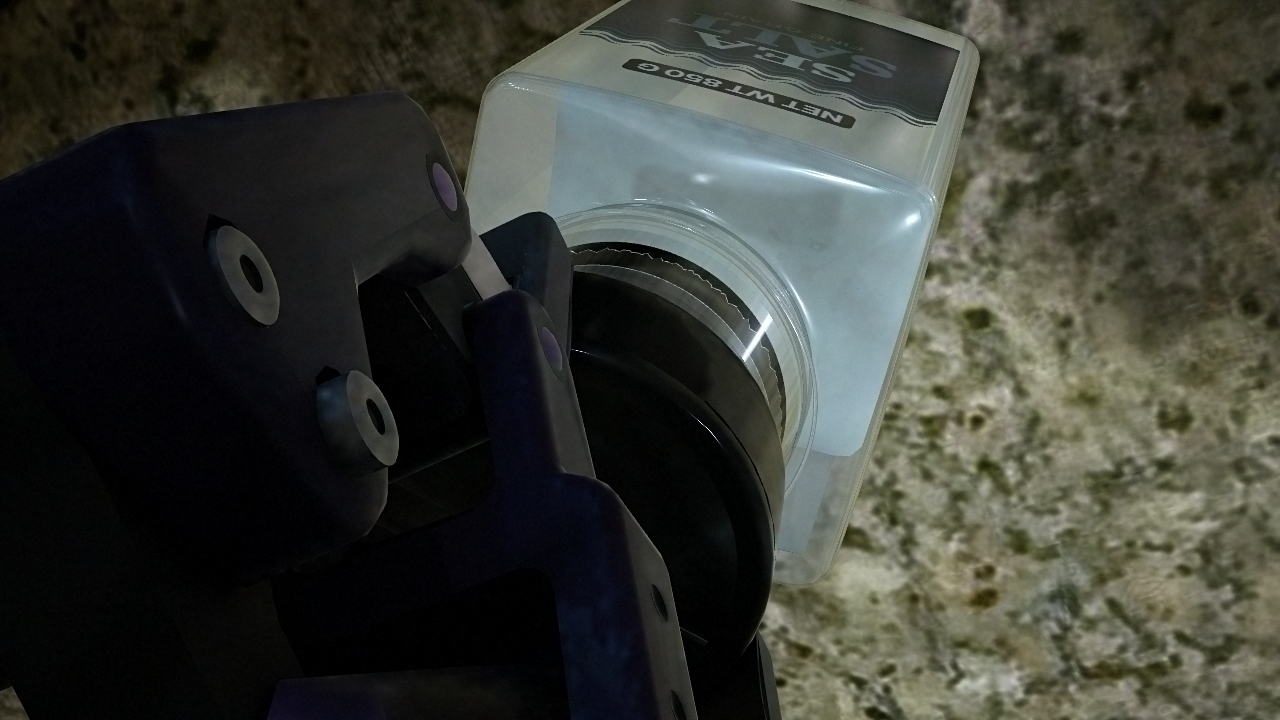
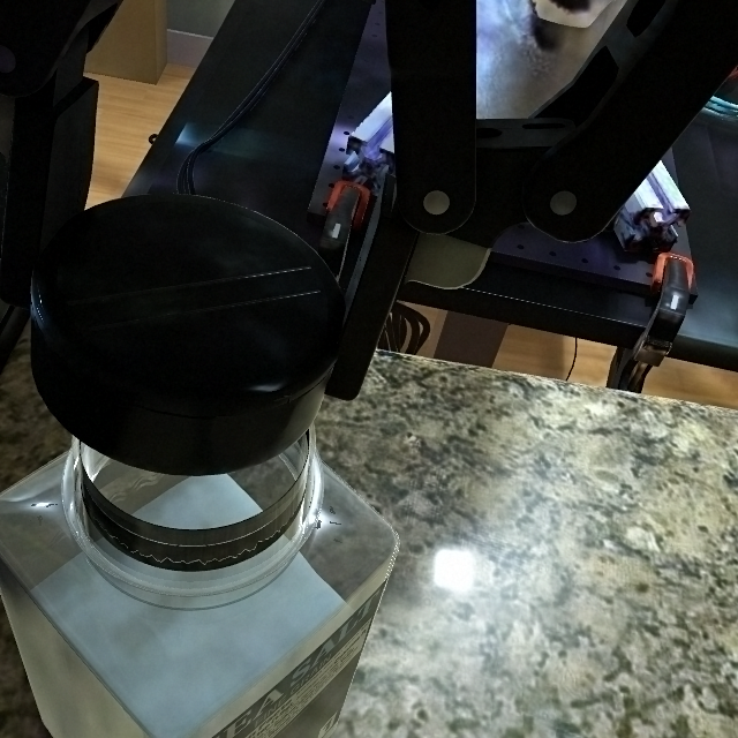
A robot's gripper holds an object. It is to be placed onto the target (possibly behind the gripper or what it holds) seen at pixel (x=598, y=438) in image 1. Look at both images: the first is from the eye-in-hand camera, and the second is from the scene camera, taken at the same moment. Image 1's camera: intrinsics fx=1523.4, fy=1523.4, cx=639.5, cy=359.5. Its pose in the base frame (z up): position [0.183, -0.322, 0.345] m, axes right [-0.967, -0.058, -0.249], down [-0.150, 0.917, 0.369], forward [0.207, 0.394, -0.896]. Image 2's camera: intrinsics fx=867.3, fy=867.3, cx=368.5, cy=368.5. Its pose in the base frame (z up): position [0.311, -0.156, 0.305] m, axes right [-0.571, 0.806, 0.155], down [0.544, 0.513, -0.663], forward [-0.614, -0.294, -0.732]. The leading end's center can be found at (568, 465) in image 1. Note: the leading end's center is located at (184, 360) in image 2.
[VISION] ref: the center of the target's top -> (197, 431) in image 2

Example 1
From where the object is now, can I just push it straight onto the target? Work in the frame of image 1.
No. Tilt the object's tail end 5° to the left and 5° toward the top of the picture, pivoting on its leading end. Shift the object 1 mm to the left and 4 mm toward the bottom of the picture. Then guide it straight on.
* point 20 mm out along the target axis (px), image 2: (198, 366)
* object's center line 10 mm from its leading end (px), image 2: (191, 323)
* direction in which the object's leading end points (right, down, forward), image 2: [-0.27, 0.67, 0.69]
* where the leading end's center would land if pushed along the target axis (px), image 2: (184, 417)
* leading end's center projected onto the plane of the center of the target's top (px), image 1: (605, 410)

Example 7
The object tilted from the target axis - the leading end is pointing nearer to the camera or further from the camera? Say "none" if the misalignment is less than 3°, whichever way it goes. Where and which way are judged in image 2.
none

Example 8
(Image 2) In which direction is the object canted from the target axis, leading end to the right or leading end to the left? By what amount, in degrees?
left, 7°

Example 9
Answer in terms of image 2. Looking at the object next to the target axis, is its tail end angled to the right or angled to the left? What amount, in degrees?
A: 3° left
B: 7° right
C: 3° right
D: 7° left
B
